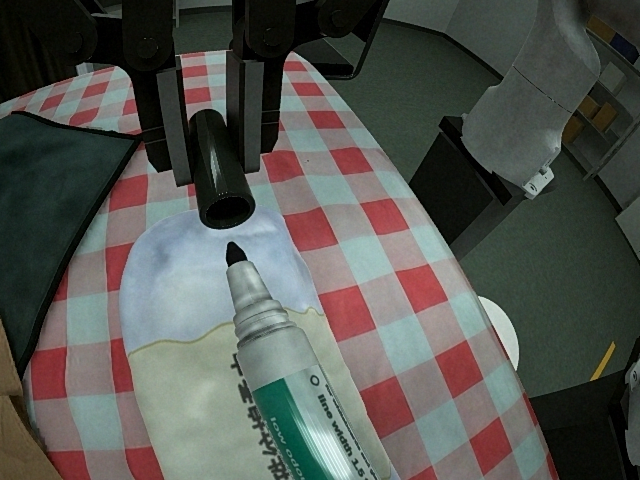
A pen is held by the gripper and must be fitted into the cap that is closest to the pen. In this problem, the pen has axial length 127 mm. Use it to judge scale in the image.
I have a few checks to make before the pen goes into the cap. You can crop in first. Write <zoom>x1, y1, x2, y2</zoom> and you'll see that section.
<zoom>120, 110, 370, 360</zoom>
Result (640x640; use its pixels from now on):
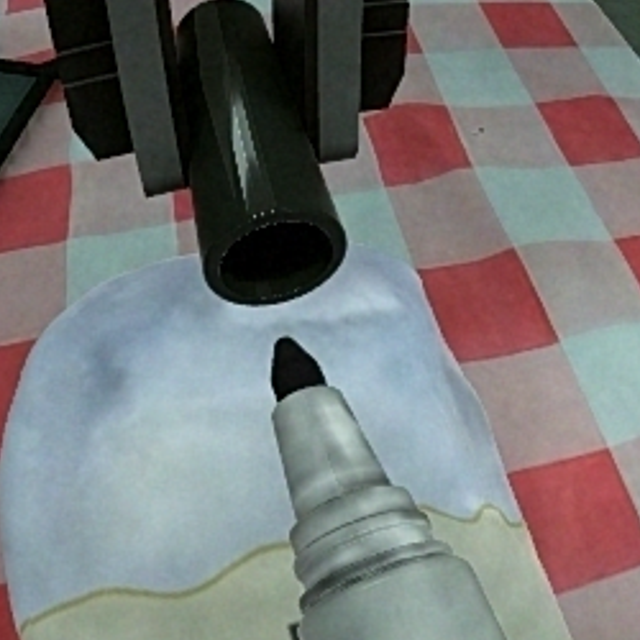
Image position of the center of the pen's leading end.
(283,340)
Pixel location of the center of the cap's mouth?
(276,262)
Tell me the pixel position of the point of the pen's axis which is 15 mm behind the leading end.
(333,475)
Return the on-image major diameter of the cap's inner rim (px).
116
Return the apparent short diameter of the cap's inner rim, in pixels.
70
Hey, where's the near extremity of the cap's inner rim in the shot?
(267,225)
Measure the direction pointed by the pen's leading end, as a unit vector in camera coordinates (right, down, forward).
[-0.43, -0.79, 0.43]
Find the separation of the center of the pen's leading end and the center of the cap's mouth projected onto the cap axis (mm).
12
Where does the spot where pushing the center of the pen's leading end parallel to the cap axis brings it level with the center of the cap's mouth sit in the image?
(258,250)
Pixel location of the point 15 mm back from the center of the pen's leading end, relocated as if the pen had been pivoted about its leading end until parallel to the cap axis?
(325,479)
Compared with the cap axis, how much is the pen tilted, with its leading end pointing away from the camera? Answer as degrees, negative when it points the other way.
1
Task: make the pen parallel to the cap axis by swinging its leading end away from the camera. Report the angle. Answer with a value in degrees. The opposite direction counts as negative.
-1
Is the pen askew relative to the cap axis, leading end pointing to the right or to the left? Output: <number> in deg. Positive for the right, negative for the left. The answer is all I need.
-3
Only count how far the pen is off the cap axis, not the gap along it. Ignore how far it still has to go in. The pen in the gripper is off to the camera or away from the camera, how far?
To the camera, 3 mm.
